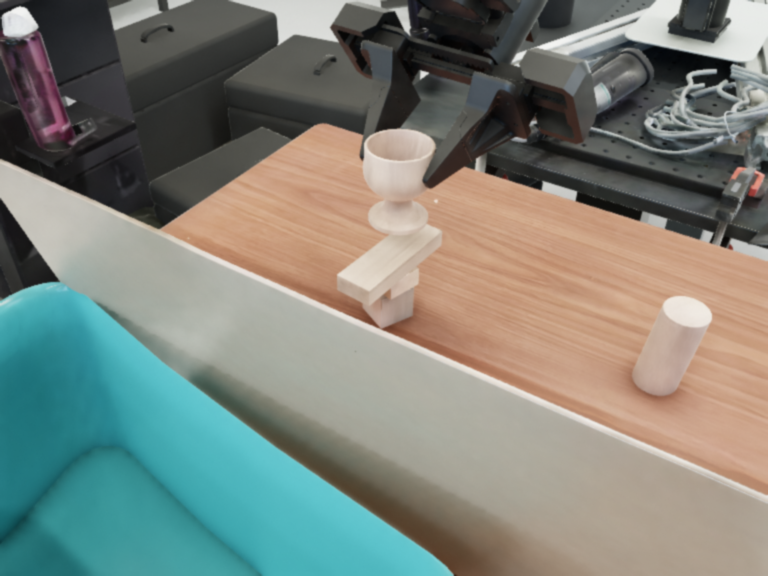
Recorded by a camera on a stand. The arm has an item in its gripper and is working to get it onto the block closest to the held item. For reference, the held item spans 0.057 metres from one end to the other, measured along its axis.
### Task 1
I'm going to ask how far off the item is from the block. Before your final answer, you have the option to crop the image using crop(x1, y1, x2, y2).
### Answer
crop(270, 100, 500, 330)
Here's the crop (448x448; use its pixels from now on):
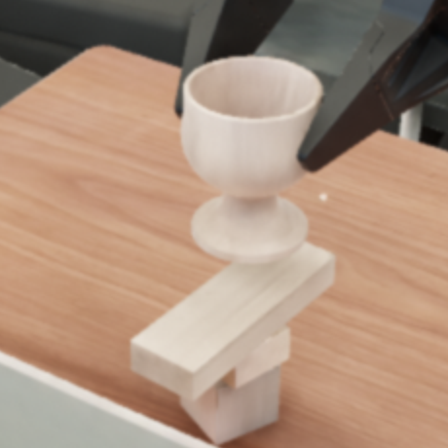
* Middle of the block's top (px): [236, 295]
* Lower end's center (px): [249, 231]
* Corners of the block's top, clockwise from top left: [128, 339], [275, 227], [337, 254], [192, 372]
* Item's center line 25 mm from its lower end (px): [251, 171]
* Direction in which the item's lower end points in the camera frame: [-0.01, 0.78, 0.62]
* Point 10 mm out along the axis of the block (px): [237, 273]
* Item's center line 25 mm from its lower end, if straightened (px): [250, 172]
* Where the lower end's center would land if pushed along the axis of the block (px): [248, 302]
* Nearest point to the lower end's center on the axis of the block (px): [237, 224]
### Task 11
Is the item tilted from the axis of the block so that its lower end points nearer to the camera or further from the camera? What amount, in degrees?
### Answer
1° nearer
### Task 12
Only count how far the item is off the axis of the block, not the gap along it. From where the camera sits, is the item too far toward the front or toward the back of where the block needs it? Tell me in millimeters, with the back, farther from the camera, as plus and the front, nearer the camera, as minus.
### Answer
-4.4 mm
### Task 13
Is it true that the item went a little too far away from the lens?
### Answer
No
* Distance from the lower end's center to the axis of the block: 6.1 mm
